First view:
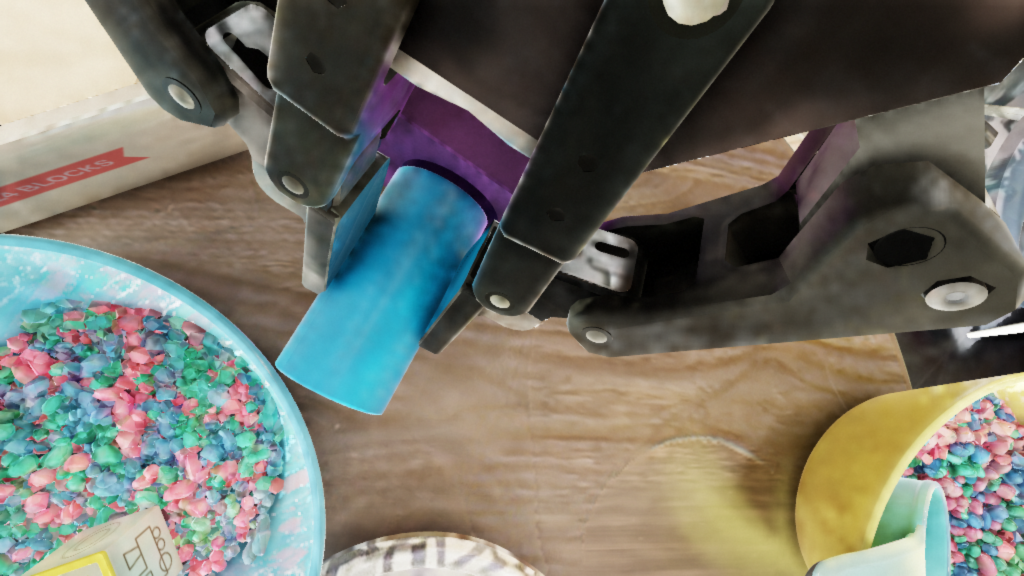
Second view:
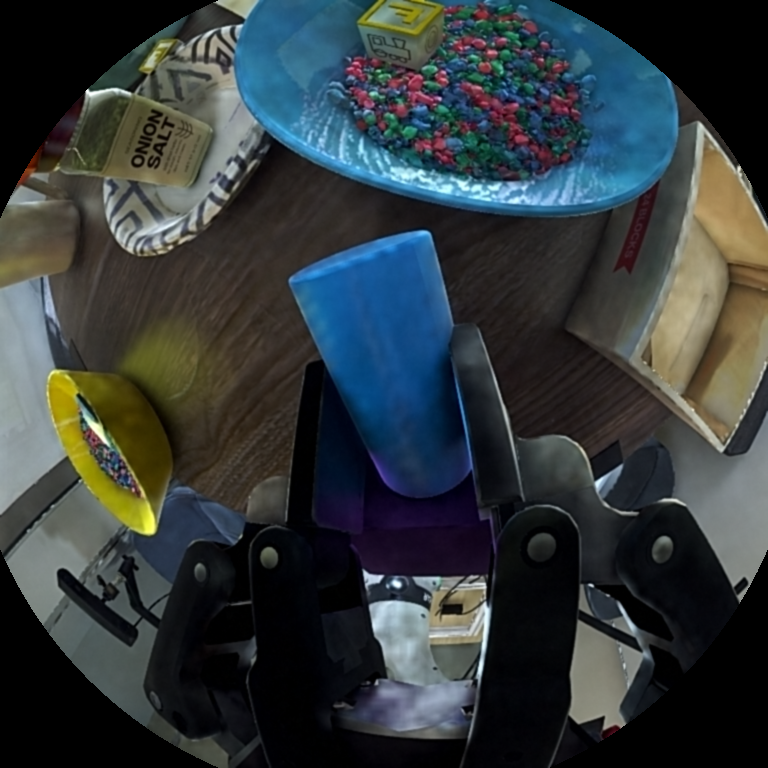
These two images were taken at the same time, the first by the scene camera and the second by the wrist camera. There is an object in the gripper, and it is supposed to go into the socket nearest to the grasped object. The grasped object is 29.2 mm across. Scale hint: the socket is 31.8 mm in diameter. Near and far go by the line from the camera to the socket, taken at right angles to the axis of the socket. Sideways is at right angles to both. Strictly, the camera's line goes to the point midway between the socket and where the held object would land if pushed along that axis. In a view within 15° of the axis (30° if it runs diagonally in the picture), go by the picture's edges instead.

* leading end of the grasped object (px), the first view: (443,198)
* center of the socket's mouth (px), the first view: (449,197)
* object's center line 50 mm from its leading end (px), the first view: (350,355)
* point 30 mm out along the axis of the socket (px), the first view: (396,283)
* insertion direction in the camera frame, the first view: [0.45, -0.85, 0.29]
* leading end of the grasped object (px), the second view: (426,457)
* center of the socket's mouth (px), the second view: (423,456)
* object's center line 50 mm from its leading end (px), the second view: (372,295)
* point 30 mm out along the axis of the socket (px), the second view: (399,380)
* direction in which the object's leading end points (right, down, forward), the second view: [0.30, 0.80, 0.52]
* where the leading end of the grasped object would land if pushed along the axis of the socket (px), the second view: (428,462)
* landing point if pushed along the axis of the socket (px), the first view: (447,191)
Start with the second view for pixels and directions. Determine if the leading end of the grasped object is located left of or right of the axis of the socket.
right
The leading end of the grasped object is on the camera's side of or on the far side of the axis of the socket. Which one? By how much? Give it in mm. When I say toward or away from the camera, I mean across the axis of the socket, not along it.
camera's side, 2.8 mm
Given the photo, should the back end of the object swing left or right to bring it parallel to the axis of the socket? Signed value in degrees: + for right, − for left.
0
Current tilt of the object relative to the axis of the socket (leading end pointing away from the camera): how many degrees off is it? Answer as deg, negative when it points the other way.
-3
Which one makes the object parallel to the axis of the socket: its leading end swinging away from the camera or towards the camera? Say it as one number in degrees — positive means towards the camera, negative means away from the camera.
-3
